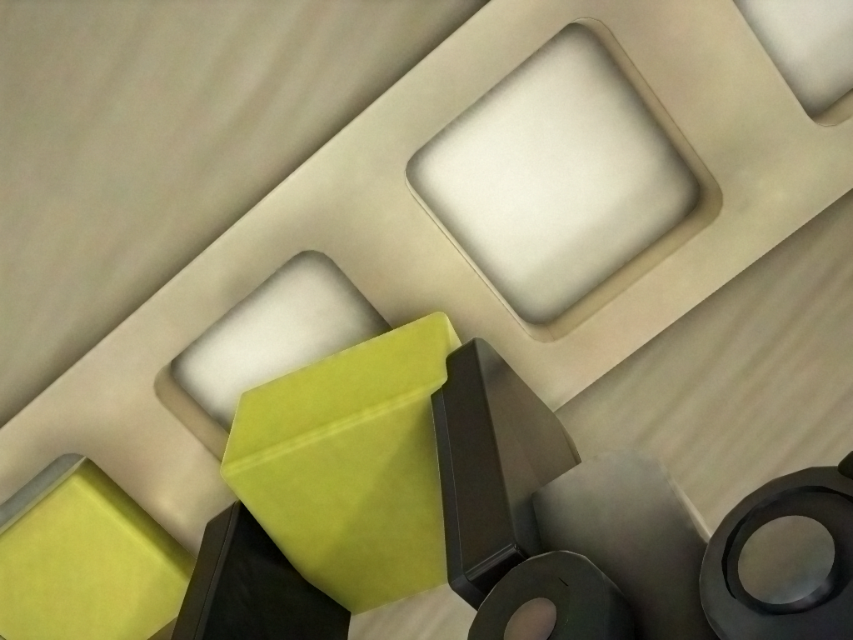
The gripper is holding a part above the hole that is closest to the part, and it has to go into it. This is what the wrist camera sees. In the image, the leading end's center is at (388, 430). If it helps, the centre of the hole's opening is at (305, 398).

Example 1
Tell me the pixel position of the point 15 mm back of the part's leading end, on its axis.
(388, 506)
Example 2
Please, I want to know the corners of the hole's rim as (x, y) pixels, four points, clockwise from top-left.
(140, 384), (313, 238), (466, 411), (298, 540)
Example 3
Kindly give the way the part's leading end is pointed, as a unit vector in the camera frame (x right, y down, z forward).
[-0.04, -0.51, 0.86]
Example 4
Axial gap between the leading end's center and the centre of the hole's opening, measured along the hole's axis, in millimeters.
12.0 mm
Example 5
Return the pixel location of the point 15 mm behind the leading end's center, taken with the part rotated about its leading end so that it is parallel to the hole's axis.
(386, 481)
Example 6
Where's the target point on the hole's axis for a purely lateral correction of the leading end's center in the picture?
(295, 430)
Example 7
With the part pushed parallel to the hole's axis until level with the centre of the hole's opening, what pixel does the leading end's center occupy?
(389, 398)
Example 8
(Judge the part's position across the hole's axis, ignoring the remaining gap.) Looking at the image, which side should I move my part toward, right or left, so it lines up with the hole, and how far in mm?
Left, 12.9 mm
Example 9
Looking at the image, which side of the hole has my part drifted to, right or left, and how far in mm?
Right, 12.9 mm
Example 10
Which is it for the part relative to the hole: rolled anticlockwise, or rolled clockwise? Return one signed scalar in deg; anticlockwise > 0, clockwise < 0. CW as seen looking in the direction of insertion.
-14
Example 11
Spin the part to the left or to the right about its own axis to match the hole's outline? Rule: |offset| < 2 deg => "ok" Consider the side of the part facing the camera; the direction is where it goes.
Left
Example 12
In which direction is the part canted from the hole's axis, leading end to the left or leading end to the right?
Left
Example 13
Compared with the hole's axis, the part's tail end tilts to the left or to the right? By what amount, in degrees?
Right, 3 deg
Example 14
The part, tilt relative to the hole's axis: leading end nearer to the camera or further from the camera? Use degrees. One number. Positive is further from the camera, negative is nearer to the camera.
-13
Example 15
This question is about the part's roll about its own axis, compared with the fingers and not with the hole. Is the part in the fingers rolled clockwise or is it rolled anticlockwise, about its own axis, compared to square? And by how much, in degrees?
Clockwise, 15 deg
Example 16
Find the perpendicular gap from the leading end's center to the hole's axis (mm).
13.1 mm
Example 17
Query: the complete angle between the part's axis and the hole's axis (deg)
14 deg
